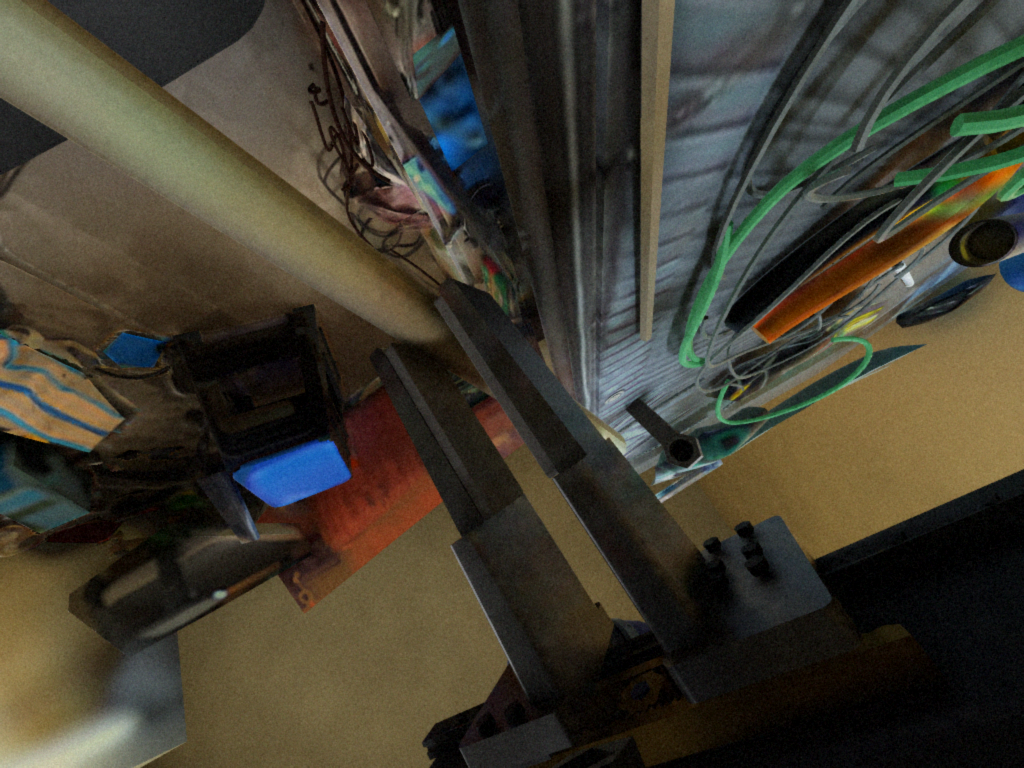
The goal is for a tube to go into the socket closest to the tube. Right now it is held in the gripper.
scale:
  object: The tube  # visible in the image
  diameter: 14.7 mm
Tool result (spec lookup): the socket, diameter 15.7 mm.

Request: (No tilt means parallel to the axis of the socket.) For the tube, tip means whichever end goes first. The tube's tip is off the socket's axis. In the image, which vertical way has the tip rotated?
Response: Down
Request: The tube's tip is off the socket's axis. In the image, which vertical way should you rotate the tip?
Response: Up
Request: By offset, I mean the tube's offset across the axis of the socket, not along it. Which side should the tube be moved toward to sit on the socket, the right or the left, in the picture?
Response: right
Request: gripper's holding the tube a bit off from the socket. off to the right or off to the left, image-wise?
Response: to the left
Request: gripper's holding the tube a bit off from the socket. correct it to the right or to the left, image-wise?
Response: to the right
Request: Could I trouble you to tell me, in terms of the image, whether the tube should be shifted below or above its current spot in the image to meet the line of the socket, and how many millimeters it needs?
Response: Above, 4 mm
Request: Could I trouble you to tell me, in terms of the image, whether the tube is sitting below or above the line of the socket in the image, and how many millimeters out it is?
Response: Below, 4 mm
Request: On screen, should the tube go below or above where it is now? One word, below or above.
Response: above
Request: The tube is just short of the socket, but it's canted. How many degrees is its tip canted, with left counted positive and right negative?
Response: -11.9°
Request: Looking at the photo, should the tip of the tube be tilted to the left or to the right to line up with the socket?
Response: To the left.
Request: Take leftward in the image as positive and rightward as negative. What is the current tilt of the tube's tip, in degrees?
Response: -11.9°
